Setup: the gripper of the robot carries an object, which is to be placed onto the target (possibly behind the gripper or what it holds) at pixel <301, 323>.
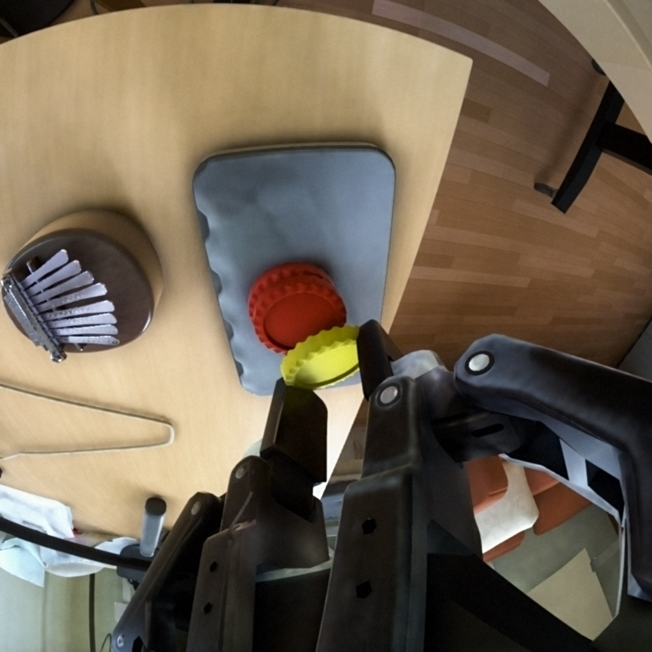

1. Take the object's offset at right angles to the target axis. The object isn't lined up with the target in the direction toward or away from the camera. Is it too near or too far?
Too far

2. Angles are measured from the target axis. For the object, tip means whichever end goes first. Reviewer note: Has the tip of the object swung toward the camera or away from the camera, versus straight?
The tip has swung 17° toward the camera.

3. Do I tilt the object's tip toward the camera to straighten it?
No.

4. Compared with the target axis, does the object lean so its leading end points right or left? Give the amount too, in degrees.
9° left

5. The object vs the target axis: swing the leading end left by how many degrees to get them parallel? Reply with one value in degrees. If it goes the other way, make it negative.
-9
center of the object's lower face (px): (325, 353)
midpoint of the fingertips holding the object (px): (339, 366)
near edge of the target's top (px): (291, 285)
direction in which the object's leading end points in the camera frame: [-0.36, -0.79, 0.50]
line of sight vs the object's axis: 65°
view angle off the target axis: 41°
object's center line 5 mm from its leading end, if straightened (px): (328, 364)
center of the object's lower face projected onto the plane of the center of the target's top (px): (321, 337)
